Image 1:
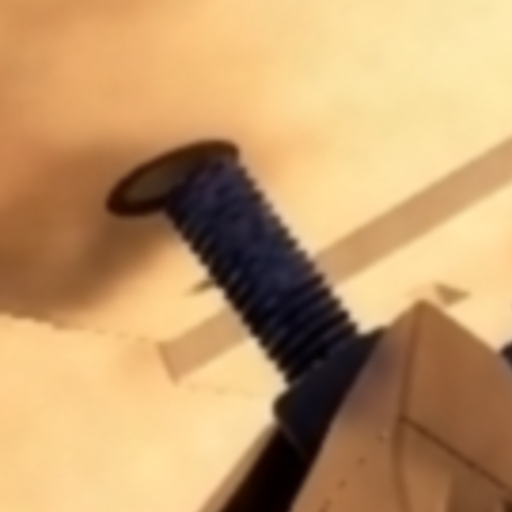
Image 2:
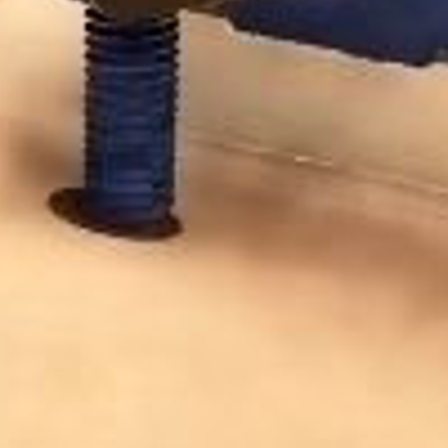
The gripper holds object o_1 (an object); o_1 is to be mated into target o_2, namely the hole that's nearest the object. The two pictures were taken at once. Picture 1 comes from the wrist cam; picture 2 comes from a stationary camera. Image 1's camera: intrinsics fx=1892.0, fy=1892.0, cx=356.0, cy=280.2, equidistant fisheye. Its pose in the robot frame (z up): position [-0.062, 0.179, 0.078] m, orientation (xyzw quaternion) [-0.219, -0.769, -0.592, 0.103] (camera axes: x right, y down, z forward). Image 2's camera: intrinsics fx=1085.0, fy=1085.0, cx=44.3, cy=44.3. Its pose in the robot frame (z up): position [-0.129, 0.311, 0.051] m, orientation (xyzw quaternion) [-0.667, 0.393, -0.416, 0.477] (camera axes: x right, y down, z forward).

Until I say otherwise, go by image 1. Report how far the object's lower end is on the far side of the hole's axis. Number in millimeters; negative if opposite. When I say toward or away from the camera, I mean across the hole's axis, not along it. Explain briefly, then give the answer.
Image 1: leading end at [198, 180], hole at [173, 179]
Image 2: leading end at [128, 205], hole at [114, 212]
Let g be the gap along the axis, d the offset away from image 1's camera, and s the offset to the right in image 1
s ≈ 2.0 mm
In image 1 it looks 1.0 mm out along the axis: 0.93 g + 0.36 d = 1.0
In image 2 it looks 1.1 mm across the axis (right is positive): -0.92 d - 0.38 s = 1.1
Solving: g = 1.9 mm, d = -2.0 mm
So: -2.0
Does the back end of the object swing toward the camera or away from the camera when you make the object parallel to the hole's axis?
Toward
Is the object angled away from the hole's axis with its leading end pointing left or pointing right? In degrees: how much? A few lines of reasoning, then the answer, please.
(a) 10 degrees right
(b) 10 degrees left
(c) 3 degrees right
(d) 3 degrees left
Leading end at [198, 180]
20 mm back along its center line: [329, 368]
If it were straight, that would be at [292, 384]
The difference has a component of 40.8 px right
At about 11.9 px/mm, that's 40.8 / 11.9 = 3.4 mm
Its back end leans asin(3.4 / 20) = 10° that way, so its leading end points left
So: b
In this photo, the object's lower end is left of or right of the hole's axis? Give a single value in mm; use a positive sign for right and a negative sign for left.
+2.0
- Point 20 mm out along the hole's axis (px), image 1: [265, 380]
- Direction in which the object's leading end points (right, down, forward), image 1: [-0.57, -0.80, 0.16]
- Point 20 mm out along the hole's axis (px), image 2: [157, 3]
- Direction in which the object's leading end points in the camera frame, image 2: [0.00, 0.96, 0.29]
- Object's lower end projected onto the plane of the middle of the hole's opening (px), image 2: [124, 224]
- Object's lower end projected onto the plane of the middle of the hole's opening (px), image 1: [190, 162]
